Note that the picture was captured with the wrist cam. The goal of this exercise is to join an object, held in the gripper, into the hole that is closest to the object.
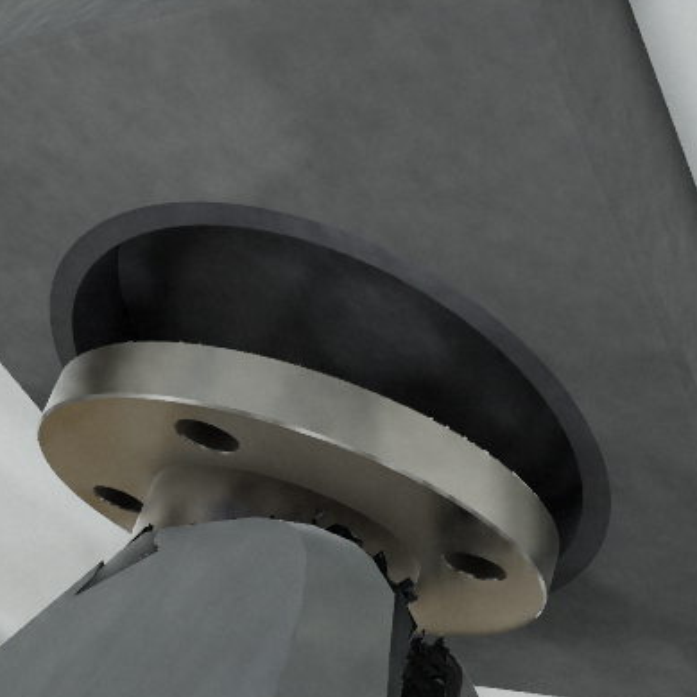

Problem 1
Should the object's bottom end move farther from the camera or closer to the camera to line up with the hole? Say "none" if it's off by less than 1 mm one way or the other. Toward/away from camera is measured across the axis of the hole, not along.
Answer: farther

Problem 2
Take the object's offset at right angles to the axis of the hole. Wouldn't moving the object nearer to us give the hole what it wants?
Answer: No

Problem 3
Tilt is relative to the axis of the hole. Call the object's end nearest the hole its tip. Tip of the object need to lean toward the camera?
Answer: No

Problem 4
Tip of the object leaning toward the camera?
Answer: Yes
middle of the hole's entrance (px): (314, 432)
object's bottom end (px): (303, 479)
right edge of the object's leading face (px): (544, 570)
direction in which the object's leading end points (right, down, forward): [0.31, -0.85, 0.44]
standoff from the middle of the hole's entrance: 6.8 mm
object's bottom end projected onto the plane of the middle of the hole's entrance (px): (327, 432)
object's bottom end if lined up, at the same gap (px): (290, 478)
